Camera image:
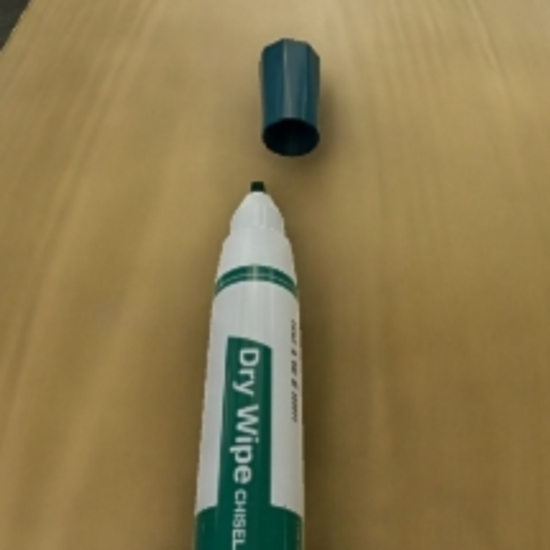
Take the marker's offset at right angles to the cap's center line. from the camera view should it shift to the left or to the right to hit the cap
to the right
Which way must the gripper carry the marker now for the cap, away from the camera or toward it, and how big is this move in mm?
Toward the camera, 6.4 mm.
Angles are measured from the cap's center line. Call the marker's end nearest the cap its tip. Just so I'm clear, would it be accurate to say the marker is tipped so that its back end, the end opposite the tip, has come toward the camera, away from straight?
Yes
